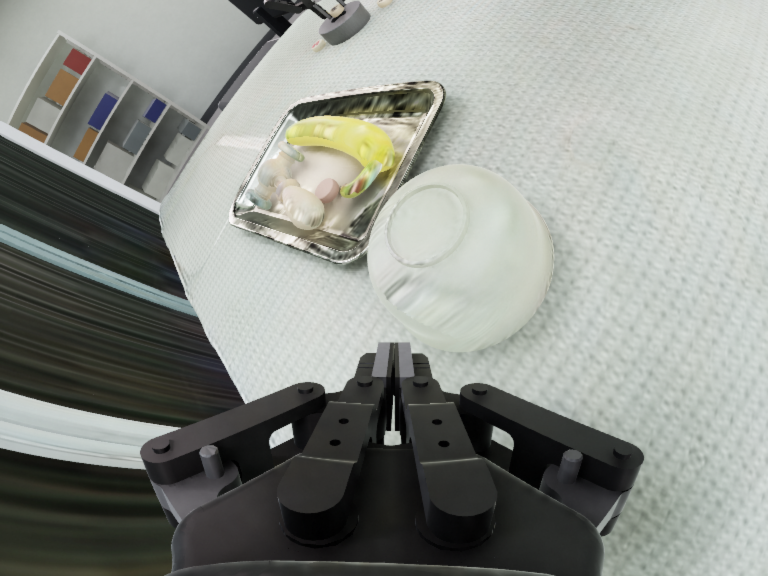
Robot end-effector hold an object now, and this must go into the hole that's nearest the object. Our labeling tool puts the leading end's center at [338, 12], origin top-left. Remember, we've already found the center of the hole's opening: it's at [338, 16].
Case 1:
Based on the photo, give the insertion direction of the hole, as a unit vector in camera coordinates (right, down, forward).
[0.55, 0.32, 0.77]

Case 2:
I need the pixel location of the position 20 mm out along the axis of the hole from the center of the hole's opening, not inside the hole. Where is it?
[330, 8]

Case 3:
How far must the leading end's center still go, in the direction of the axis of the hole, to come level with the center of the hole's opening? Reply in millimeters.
4.1 mm

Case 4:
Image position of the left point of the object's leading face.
[333, 17]

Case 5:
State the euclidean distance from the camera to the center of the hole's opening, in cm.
63.1 cm

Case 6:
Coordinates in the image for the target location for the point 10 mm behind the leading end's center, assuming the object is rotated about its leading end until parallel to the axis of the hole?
[335, 8]

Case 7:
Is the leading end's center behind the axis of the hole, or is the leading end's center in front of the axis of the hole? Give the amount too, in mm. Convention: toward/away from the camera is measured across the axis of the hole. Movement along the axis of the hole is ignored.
Can't tell exactly from this view: somewhere between 0.0 mm and 24.0 mm behind. I'd look again from closer, or from another side.

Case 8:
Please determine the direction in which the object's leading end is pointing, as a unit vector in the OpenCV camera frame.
[0.61, 0.24, 0.76]
